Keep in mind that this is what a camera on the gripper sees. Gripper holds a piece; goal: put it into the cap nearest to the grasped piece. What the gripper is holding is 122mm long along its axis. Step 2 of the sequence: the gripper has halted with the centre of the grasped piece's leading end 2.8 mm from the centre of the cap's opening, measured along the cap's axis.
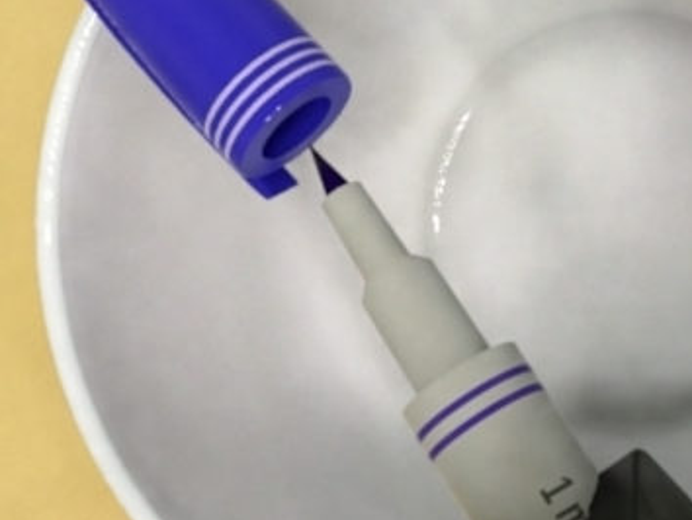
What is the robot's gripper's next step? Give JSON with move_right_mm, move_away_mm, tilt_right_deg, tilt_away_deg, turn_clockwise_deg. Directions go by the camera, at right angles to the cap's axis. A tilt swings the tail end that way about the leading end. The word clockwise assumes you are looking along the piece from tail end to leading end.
{"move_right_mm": 0.2, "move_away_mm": 1.5, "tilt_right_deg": 9, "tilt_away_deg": 1, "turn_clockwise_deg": 0}
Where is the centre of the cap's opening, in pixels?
(296, 127)
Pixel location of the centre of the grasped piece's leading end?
(307, 142)
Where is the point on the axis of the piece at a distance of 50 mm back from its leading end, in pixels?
(528, 486)
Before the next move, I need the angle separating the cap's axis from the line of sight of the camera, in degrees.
70.5°
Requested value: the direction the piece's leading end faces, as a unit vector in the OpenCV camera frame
[-0.54, -0.81, 0.22]
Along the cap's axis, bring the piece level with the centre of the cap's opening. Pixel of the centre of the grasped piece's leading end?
(292, 125)
